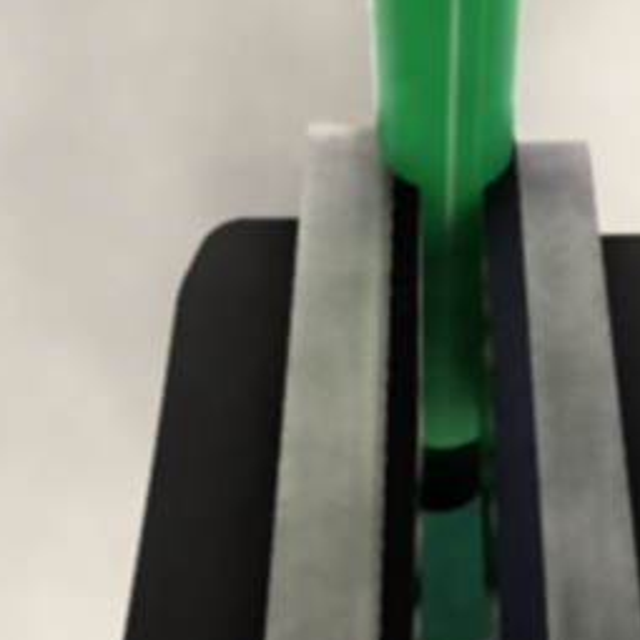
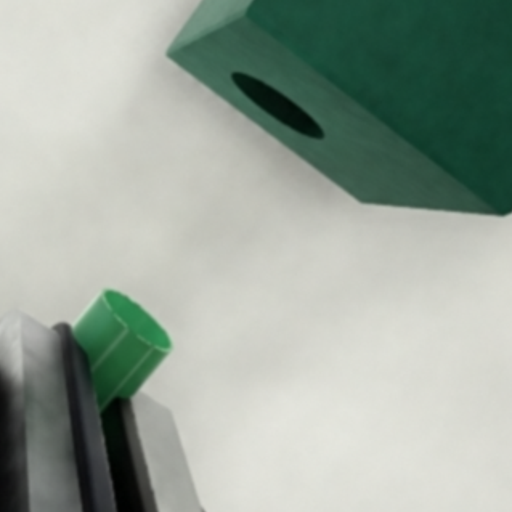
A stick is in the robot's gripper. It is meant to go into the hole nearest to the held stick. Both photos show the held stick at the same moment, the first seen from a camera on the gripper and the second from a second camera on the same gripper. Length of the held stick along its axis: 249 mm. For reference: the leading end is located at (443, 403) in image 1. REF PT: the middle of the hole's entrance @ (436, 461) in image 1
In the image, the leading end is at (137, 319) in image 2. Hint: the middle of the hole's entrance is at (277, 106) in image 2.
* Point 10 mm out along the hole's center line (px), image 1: (437, 427)
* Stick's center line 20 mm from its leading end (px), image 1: (448, 219)
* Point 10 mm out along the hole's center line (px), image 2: (215, 196)
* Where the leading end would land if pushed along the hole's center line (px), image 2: (286, 104)
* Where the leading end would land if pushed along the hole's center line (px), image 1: (440, 486)

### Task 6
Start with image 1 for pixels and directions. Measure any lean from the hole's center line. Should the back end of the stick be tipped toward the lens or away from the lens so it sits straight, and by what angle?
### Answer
Toward the lens, 16°

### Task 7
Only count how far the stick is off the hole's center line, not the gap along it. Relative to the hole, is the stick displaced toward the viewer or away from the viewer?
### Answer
Toward the viewer

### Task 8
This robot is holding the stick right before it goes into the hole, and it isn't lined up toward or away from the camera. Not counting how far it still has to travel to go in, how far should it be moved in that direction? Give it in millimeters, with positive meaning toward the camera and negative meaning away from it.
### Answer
-2.5 mm

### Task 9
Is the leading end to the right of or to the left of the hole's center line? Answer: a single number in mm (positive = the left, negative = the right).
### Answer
-0.4
